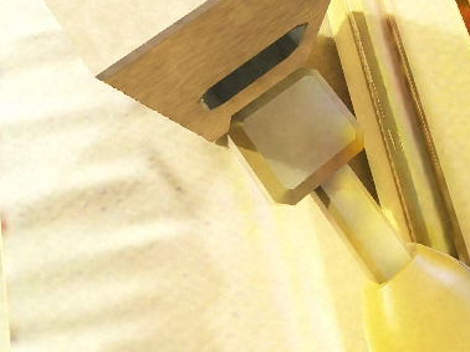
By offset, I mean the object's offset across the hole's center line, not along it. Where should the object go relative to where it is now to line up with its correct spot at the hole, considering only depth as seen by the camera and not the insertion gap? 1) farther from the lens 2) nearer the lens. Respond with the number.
2

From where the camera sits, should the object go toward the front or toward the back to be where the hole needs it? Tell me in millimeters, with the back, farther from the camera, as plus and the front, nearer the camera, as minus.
-8.6 mm

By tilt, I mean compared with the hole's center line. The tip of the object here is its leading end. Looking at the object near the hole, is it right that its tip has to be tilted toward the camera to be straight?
Yes

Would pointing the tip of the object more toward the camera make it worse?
No

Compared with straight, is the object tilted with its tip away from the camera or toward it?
It's tilted with its tip away from the camera.

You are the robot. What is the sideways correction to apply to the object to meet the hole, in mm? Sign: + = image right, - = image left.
+2.3 mm

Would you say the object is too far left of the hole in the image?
Yes
